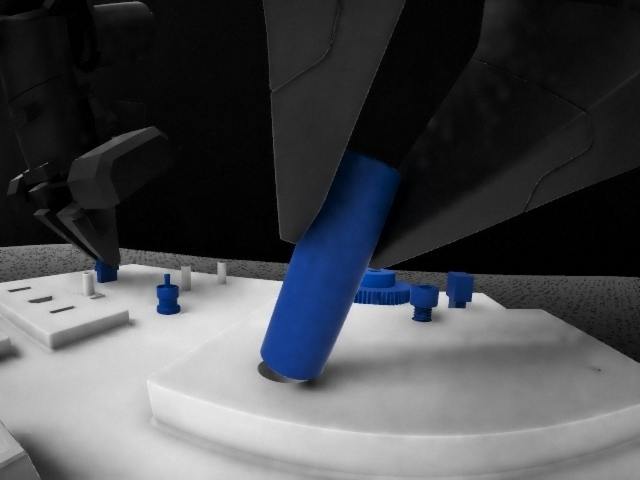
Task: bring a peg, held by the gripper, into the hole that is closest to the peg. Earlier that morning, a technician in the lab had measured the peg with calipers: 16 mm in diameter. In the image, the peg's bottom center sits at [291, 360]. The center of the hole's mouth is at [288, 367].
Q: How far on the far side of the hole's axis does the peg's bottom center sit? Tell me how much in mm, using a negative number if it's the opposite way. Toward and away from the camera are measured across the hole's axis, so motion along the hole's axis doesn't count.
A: -8.4
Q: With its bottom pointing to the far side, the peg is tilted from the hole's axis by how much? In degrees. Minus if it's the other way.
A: 9
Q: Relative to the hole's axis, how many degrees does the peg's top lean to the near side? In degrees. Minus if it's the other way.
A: 9
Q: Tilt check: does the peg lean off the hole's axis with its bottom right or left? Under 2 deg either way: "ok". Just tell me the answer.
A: left
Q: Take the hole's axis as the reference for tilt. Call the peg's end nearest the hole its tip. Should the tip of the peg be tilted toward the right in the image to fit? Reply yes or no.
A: yes
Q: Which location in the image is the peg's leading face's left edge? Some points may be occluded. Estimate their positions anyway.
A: [259, 351]
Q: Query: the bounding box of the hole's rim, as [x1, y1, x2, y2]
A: [257, 355, 318, 382]
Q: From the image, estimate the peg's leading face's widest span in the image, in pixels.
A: 66 px
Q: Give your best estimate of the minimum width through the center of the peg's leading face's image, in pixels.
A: 35 px
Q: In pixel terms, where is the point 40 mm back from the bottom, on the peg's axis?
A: [351, 202]
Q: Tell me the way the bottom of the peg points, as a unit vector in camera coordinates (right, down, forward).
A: [-0.34, 0.93, 0.16]
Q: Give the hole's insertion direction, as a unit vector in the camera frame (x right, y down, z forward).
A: [-0.04, 1.00, 0.04]
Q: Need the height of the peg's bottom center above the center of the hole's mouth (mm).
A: 6.4 mm
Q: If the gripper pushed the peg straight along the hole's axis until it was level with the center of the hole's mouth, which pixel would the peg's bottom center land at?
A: [291, 382]
